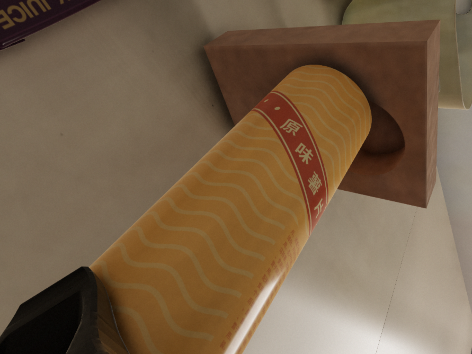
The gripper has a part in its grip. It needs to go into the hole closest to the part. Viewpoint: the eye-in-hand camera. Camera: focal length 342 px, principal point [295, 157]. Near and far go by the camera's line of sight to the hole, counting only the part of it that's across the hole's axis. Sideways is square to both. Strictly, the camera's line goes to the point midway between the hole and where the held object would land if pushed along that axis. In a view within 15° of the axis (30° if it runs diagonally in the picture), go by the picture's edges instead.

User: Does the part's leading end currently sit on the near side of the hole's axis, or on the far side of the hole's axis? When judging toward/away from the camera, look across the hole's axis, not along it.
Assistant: Near side
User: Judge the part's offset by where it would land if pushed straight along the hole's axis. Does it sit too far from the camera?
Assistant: No.
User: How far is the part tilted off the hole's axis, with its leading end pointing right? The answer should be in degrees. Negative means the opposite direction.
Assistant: -1
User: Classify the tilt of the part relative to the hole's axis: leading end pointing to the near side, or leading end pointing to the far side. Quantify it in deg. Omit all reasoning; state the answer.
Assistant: Far side, 1 degree
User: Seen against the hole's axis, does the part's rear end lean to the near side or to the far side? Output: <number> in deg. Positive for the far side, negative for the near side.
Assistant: -1
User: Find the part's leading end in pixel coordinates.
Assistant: [323, 111]
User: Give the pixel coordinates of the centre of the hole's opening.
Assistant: [356, 138]
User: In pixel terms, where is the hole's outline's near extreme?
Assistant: [382, 107]
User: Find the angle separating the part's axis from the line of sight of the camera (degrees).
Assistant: 42 degrees
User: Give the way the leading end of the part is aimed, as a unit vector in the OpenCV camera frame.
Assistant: [0.46, -0.62, 0.64]
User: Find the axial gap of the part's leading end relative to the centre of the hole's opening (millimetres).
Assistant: 8 mm
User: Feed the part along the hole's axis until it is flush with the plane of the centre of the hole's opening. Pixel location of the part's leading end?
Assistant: [328, 105]
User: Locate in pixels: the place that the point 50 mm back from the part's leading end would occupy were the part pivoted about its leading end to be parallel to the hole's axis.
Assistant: [284, 157]
